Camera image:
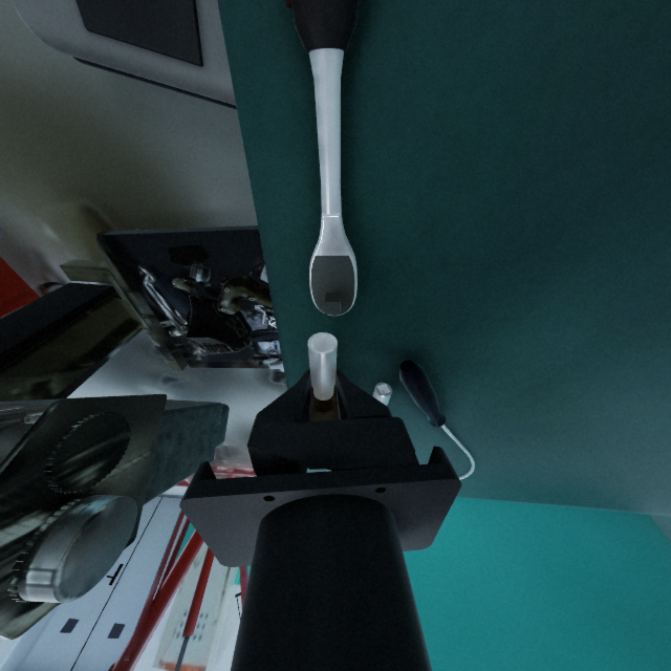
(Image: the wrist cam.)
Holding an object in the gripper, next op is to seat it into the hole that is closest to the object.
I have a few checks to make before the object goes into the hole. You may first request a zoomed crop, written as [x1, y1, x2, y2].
[280, 340, 390, 450]
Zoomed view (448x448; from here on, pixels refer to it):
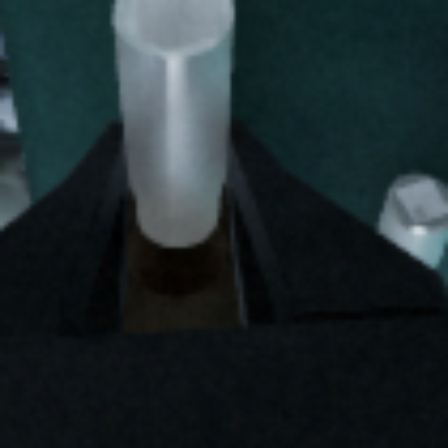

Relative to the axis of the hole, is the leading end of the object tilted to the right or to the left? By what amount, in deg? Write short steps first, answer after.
Leading end at (178, 212)
50 mm back along its center line: (174, 65)
If it were straight, that would be at (175, 57)
The difference has a component of 1.3 px to the left
At about 5.52 px/mm, that's 1.3 / 5.52 = 0.2 mm
Its rear end leans asin(0.2 / 50) = 0° that way
Answer: 0 degrees

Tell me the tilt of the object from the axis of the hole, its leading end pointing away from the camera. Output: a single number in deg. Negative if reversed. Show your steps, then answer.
If it were straight, the object would be seen about 33° from end-on
It's seen about 31° from end-on
Its rear end leans 33 - 31 = 2° nearer to the camera, so its leading end points further from the camera
Answer: 2

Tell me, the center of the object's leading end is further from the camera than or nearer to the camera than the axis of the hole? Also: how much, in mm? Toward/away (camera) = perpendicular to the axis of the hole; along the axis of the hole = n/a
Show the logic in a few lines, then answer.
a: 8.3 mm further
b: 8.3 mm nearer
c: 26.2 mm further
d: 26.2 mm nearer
Leading end at (178, 212), hole at (177, 249)
Gap along the axis ≈ 1.0 mm
Pushed straight in, it lands at (178, 215)
Its miss has a component of 33.6 px further from the camera
Scale that way ≈ 4.04 px/mm
Offset = 33.6 / 4.04 = 8.3 mm
Answer: a

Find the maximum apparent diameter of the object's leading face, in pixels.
82 px

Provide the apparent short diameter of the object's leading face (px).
72 px

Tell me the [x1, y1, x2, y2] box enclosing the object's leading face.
[137, 178, 218, 250]

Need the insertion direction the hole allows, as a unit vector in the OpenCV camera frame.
[-0.03, 0.74, 0.67]

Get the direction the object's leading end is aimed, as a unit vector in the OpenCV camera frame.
[-0.03, 0.71, 0.70]

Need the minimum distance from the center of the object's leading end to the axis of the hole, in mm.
8.3 mm
